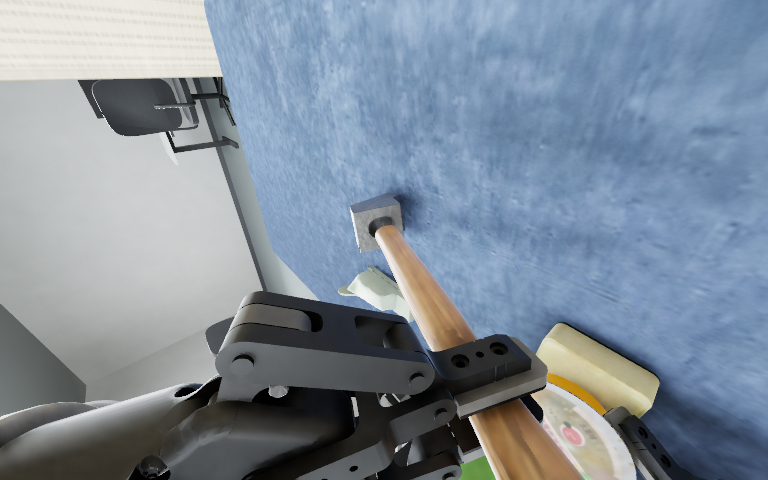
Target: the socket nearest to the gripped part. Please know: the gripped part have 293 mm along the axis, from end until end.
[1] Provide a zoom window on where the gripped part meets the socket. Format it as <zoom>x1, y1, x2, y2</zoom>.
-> <zoom>340, 190, 440, 290</zoom>
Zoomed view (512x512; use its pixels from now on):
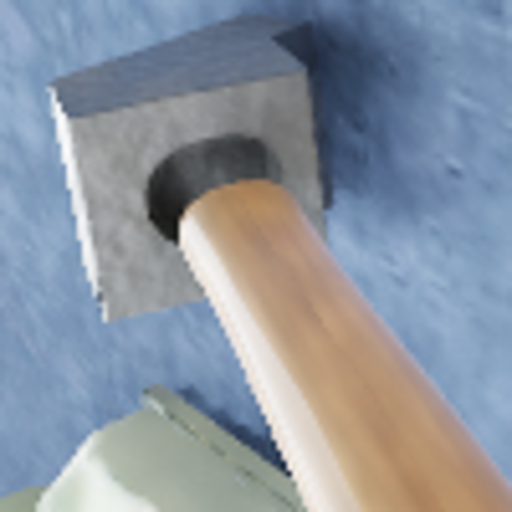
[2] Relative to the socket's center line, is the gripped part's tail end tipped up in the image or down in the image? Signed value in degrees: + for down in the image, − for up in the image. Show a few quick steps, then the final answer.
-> Leading end at [239, 225]
50 mm back along its center line: [291, 312]
If it were straight, that would be at [301, 316]
The difference has a component of 4.5 px up in the image
At about 5.04 px/mm, that's 4.5 / 5.04 = 0.9 mm
Its tail end leans asin(0.9 / 50) = 1° that way, so its leading end points down in the image
Answer: -1
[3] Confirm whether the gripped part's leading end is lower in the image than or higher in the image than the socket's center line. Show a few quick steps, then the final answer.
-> Leading end at [239, 225], socket at [215, 191]
Gap along the axis ≈ 16.9 mm
Pushed straight in, it lands at [222, 200]
Its miss has a component of 9.0 px down in the image
Scale that way ≈ 4.2 px/mm
Offset = 9.0 / 4.2 = 2.1 mm
Answer: lower
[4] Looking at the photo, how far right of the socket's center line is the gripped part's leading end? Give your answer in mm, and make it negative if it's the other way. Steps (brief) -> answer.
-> Leading end at [239, 225], socket at [215, 191]
Gap along the axis ≈ 16.9 mm
Pushed straight in, it lands at [222, 200]
Its miss has a component of 6.2 px right
Scale that way ≈ 4.33 px/mm
Offset = 6.2 / 4.33 = 1.4 mm
Answer: +1.4
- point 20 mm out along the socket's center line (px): [235, 220]
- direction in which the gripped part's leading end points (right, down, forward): [-0.18, -0.34, 0.92]
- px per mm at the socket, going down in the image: 4.2
